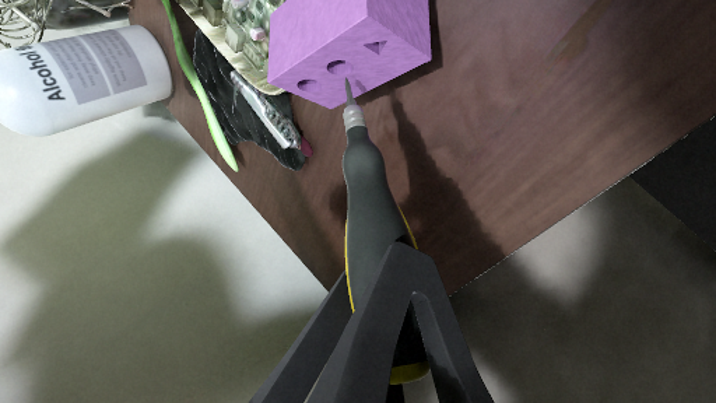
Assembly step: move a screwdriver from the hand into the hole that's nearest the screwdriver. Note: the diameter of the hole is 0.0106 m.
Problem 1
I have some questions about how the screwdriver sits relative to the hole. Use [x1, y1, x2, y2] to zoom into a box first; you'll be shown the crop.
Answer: [260, 0, 400, 140]
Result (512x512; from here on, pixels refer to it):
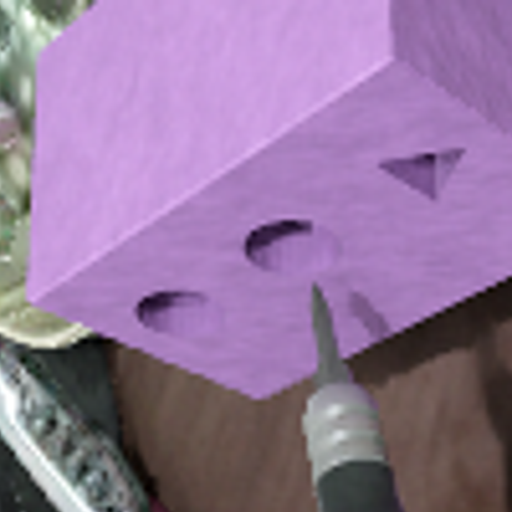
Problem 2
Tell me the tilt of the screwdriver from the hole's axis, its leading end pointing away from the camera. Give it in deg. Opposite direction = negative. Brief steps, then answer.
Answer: If it were straight, the screwdriver would be seen about 60° from end-on
It's seen about 50° from end-on
Its rear end leans 60 - 50 = 10° toward the camera, so its leading end points away from the camera
So: 10
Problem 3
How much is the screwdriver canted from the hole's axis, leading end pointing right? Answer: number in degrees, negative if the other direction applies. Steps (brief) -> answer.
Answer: Leading end at [315, 284]
20 mm back along its center line: [346, 441]
If it were straight, that would be at [315, 460]
The difference has a component of 29.9 px right
At about 9.85 px/mm, that's 29.9 / 9.85 = 3.0 mm
Its rear end leans asin(3.0 / 20) = 9° that way, so its leading end points left
So: -9
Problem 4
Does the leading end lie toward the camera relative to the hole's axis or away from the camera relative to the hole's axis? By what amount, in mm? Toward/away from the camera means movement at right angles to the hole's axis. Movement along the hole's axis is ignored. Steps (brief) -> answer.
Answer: Leading end at [315, 284], hole at [293, 248]
Gap along the axis ≈ 4.6 mm
Pushed straight in, it lands at [315, 245]
Its miss has a component of 3.6 px toward the camera
Scale that way ≈ 5.2 px/mm
Offset = 3.6 / 5.2 = 0.7 mm
So: Toward, 0.7 mm
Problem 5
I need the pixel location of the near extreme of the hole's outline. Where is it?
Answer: [292, 220]
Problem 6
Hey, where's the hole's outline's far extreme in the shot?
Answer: [293, 275]
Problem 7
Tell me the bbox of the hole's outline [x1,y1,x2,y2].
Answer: [243, 220, 342, 275]
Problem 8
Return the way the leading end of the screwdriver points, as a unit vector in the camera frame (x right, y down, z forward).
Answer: [-0.17, -0.90, 0.39]
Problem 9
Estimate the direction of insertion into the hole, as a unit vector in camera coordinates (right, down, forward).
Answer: [-0.01, -0.97, 0.23]
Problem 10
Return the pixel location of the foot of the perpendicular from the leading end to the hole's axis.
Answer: [293, 288]
